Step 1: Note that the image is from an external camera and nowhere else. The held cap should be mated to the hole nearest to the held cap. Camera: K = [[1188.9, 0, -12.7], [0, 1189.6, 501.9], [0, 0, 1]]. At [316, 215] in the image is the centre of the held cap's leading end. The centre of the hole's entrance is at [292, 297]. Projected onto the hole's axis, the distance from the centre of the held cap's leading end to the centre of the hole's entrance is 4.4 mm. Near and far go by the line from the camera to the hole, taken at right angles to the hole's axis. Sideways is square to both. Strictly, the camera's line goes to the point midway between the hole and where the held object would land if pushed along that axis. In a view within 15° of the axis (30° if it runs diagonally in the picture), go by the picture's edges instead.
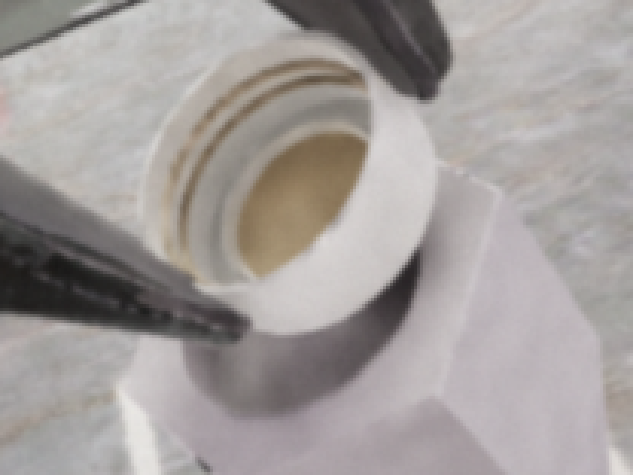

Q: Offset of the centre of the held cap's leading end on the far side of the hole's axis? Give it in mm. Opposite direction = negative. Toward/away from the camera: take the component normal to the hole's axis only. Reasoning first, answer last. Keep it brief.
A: Leading end at [316, 215], hole at [292, 297]
Gap along the axis ≈ 4.4 mm
Pushed straight in, it lands at [334, 236]
Its miss has a component of 18.2 px to the far side
Scale that way ≈ 6.05 px/mm
Offset = 18.2 / 6.05 = 3.0 mm
Answer: 3.0
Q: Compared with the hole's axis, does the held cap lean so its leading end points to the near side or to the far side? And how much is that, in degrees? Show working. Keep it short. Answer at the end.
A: If it were straight, the held cap would be seen about 47° from end-on
It's seen about 40° from end-on
Its tail end leans 47 - 40 = 7° to the near side, so its leading end points to the far side
Answer: 7° to the far side
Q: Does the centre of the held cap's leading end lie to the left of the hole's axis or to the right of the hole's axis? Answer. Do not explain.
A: right
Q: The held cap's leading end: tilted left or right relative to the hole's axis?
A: right
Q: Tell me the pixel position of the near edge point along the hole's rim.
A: [357, 374]
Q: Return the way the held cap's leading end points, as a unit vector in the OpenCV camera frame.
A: [0.69, 0.23, 0.69]
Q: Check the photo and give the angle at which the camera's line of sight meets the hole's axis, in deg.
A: 45
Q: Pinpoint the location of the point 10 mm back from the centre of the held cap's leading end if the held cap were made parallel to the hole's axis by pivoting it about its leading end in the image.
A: [272, 164]
